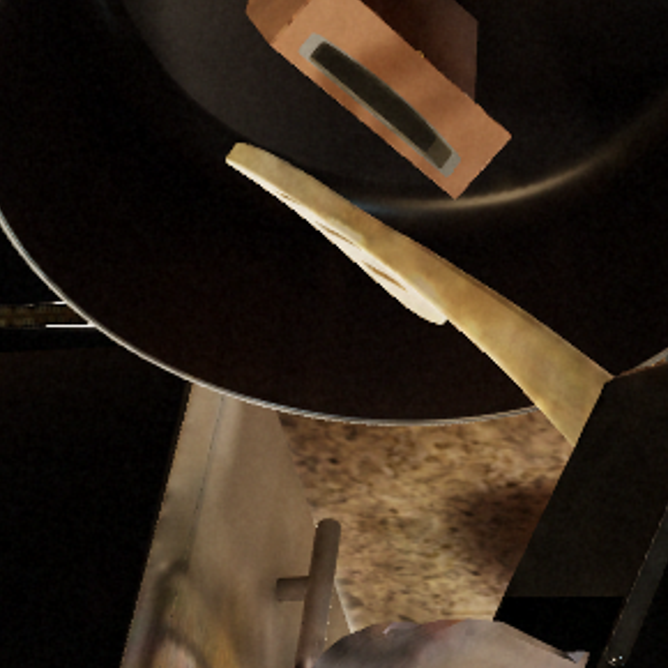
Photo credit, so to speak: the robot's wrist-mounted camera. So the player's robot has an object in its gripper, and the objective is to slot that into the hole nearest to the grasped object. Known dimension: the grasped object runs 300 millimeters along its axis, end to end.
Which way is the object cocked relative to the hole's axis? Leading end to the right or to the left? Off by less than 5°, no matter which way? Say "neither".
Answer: neither
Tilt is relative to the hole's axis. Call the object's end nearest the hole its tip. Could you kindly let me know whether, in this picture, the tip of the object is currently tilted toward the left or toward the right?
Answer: The tip is tilted toward the right.
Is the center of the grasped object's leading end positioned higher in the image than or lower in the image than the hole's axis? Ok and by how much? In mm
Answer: 25 mm lower
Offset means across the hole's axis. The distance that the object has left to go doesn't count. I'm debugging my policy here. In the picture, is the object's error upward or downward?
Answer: Downward
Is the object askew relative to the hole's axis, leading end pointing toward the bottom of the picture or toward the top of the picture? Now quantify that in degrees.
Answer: 15° down
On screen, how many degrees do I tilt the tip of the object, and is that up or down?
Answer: 15°, up
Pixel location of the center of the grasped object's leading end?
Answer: x=310, y=209
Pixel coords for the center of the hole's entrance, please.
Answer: x=385, y=104
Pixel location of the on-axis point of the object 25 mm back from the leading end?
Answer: x=325, y=221
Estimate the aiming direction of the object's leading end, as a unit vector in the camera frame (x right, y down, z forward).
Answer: [-0.29, -0.16, 0.94]
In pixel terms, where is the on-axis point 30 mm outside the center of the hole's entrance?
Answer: x=420, y=142
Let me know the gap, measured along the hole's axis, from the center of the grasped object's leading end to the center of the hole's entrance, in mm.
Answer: 2
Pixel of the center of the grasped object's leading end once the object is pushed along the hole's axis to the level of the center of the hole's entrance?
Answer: x=308, y=207
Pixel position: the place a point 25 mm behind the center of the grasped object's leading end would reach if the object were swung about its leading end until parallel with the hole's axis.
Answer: x=333, y=247
